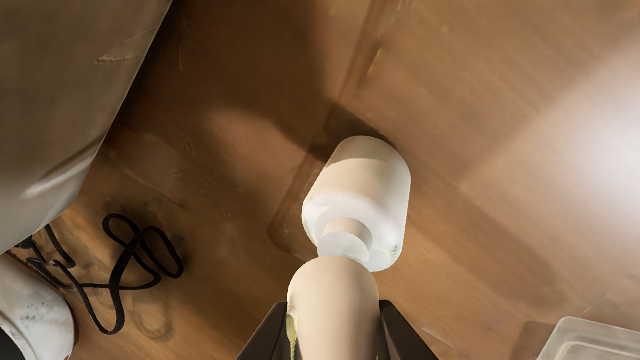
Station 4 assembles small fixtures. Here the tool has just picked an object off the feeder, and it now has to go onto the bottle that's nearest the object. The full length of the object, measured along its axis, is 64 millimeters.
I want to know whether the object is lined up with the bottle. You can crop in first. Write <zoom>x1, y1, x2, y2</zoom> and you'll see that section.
<zoom>220, 130, 450, 360</zoom>
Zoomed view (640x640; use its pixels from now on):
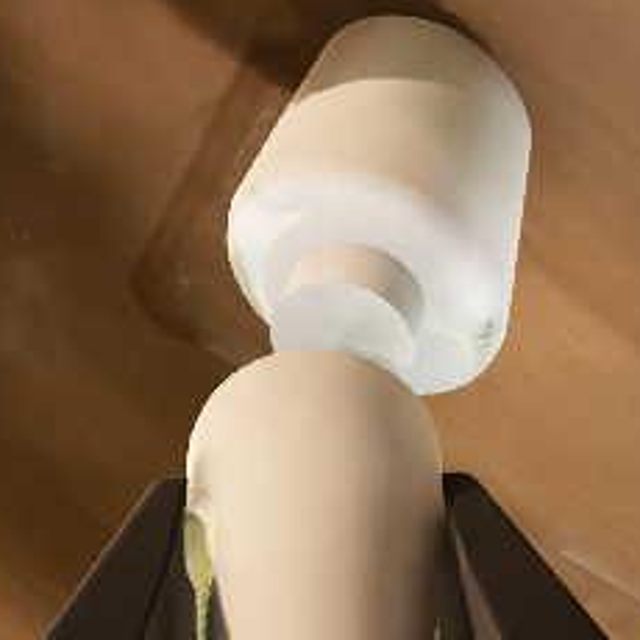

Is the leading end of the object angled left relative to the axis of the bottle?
Yes

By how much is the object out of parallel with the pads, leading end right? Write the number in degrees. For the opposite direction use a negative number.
+1

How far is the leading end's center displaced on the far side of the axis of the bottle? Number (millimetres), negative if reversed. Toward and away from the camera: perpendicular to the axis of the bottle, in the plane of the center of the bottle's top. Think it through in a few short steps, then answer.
Leading end at (314, 452), bottle at (341, 343)
Gap along the axis ≈ 14.4 mm
Pushed straight on, it lands at (345, 363)
Its miss has a component of 17.7 px away from the camera
Scale that way ≈ 7.29 px/mm
Offset = 17.7 / 7.29 = 2.4 mm
Final answer: +2.4

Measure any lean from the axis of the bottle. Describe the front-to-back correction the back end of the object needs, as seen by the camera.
Leaning away from the camera

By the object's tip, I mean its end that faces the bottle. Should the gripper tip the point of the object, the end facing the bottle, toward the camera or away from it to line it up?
Toward the camera
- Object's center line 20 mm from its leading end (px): (314, 598)
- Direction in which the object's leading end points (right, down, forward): [0.03, -0.34, 0.94]
